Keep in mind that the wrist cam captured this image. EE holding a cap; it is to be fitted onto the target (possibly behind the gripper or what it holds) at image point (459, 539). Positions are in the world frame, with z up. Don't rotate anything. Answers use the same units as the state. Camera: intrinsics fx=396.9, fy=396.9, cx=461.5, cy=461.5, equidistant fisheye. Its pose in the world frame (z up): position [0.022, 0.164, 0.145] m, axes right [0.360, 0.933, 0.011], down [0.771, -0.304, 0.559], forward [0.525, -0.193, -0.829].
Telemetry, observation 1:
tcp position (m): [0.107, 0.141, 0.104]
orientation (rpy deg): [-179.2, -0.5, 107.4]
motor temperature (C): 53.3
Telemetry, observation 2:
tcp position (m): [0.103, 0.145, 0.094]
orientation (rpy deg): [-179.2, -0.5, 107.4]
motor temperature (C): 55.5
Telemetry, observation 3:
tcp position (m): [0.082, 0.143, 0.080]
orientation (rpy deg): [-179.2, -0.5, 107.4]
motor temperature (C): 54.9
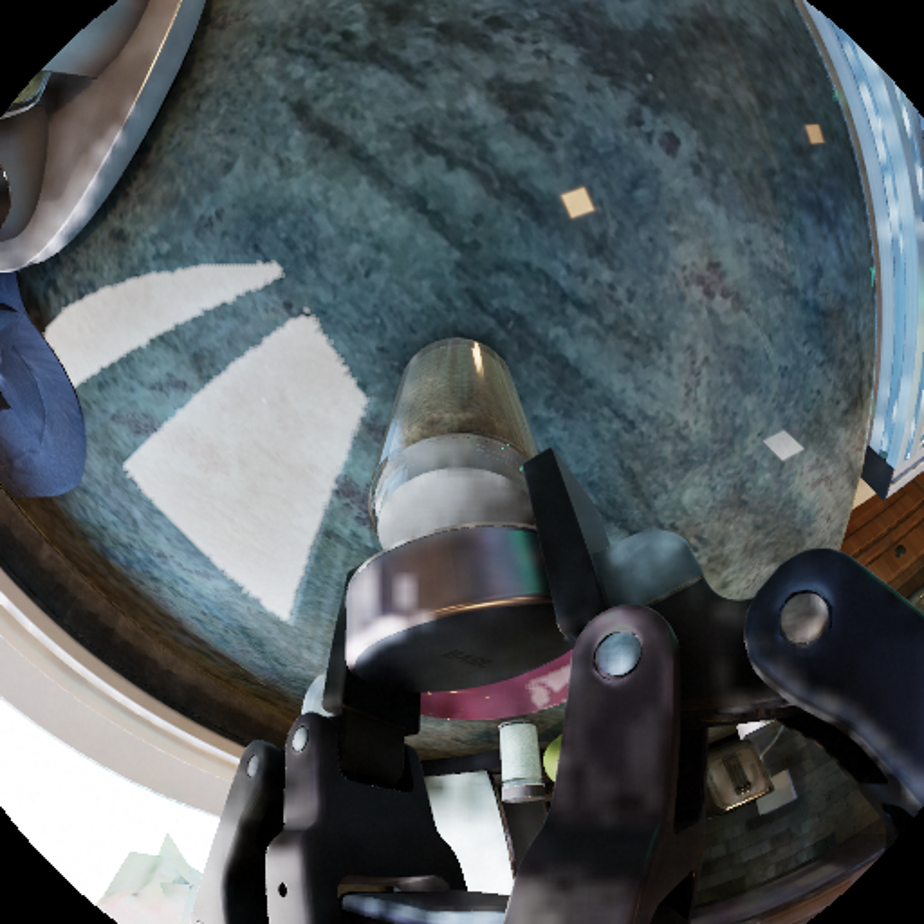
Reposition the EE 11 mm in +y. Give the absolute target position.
[0.082, 0.154, 0.080]
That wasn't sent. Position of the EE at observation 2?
[0.103, 0.145, 0.094]
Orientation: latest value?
[-179.2, -0.5, 107.4]
